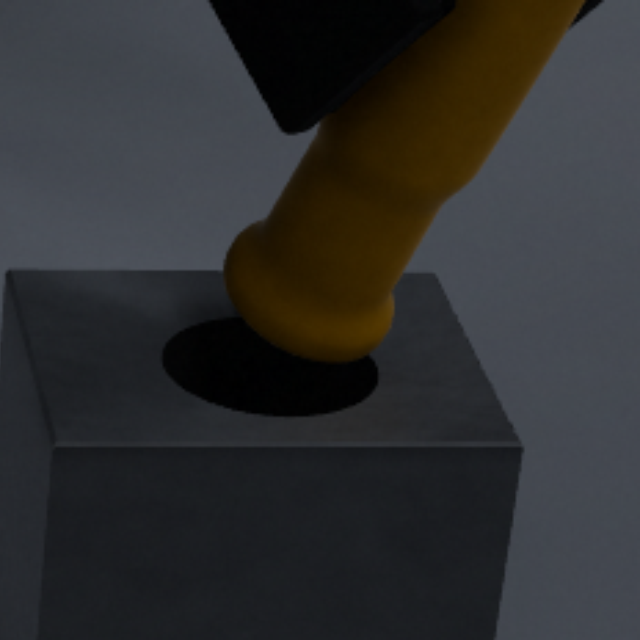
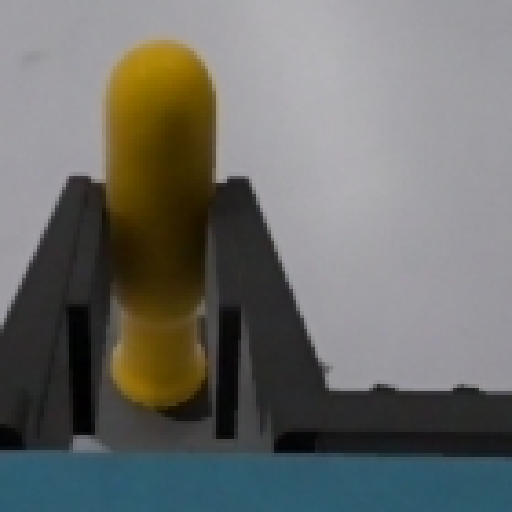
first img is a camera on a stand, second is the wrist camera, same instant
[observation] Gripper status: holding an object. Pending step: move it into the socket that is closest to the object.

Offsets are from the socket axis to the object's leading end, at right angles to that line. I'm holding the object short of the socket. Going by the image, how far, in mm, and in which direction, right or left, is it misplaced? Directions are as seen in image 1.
2 mm, right
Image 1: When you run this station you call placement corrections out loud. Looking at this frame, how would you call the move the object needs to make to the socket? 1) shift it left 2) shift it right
1
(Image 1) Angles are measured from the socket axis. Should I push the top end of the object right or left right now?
Left
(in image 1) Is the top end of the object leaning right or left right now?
Right
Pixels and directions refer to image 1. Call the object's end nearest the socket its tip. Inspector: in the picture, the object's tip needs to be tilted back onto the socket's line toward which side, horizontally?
Right
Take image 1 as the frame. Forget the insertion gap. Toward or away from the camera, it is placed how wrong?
Too far away from the camera
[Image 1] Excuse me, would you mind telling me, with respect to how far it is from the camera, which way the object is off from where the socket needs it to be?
Too far from the camera
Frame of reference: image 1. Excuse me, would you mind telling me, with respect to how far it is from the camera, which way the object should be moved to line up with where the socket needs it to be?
Nearer the camera
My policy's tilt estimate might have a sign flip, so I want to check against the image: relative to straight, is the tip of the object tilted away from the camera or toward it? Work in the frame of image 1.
The tip is tilted away from the camera.
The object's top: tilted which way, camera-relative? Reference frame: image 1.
Toward the camera.
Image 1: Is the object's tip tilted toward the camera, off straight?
No.
